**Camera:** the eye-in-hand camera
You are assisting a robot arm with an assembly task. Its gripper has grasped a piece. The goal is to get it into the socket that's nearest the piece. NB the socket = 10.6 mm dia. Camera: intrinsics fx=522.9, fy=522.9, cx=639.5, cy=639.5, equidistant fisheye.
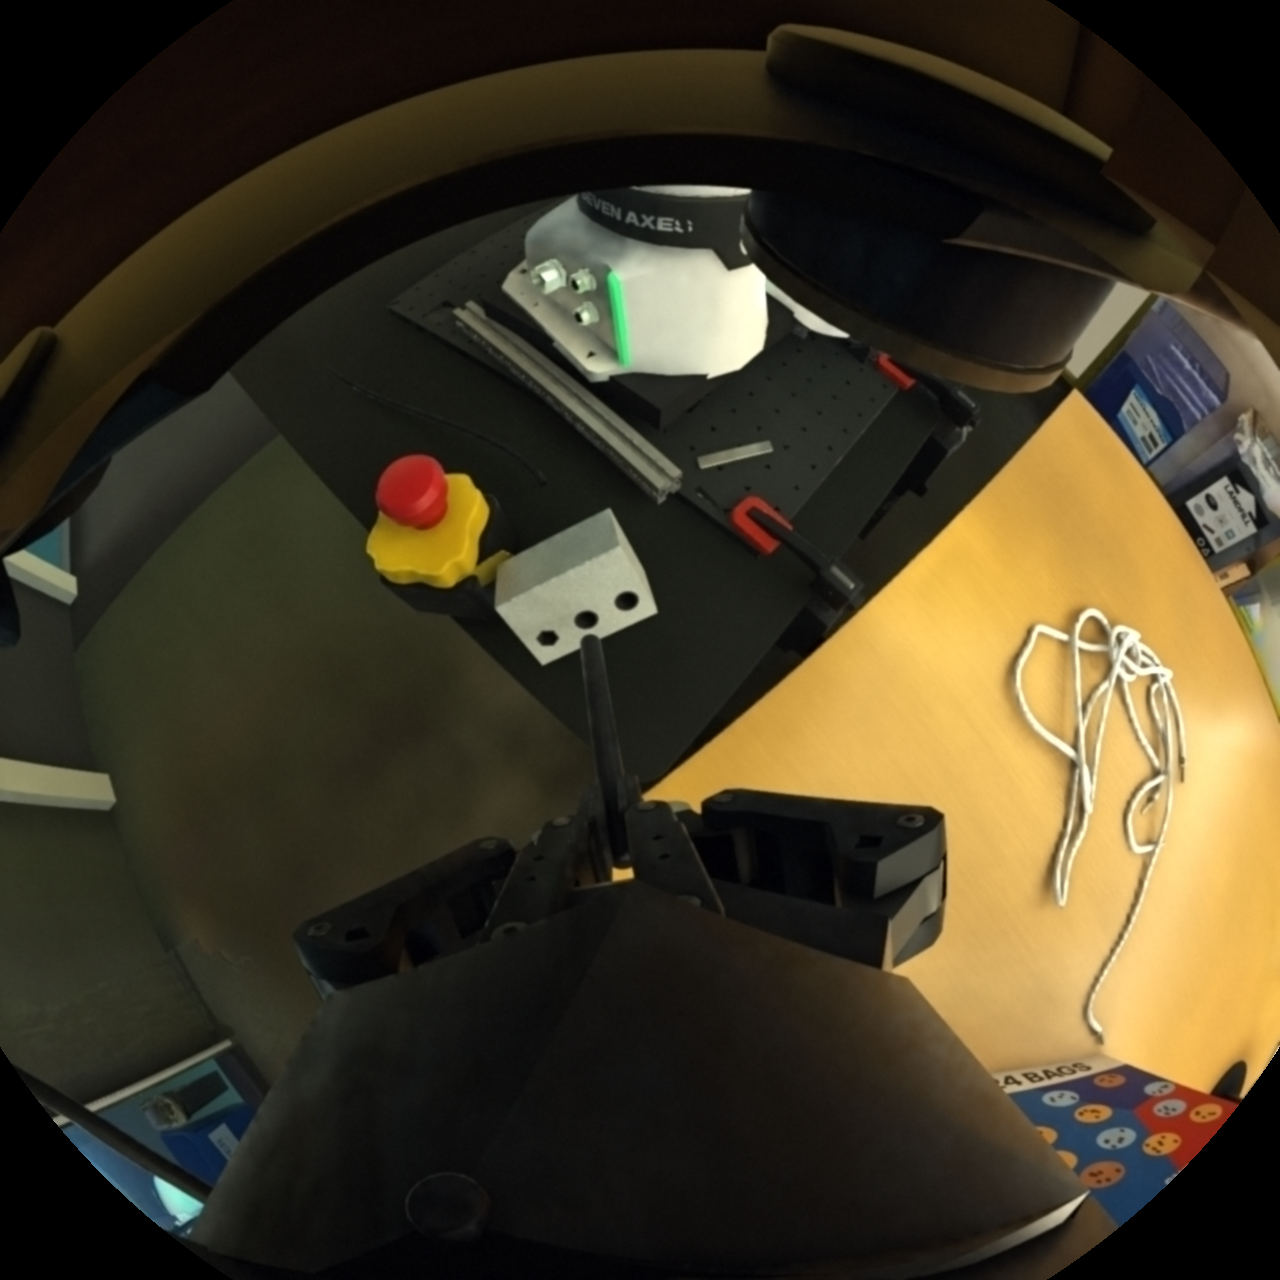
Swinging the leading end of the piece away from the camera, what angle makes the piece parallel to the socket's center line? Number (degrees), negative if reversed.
-7
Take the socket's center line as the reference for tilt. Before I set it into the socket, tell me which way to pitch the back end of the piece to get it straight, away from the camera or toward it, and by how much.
Away from the camera by 7°
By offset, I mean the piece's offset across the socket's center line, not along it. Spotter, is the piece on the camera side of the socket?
Yes
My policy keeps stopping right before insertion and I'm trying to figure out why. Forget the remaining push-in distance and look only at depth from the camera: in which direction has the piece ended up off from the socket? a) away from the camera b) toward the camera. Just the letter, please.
b
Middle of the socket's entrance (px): (586, 620)
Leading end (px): (589, 639)
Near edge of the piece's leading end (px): (588, 632)
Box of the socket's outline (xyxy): [576, 612, 596, 627]
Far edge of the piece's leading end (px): (591, 647)
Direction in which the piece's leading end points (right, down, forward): [-0.16, -0.57, 0.81]
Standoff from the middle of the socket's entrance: 20 mm
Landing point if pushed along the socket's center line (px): (585, 614)
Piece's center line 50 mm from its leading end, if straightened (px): (602, 719)
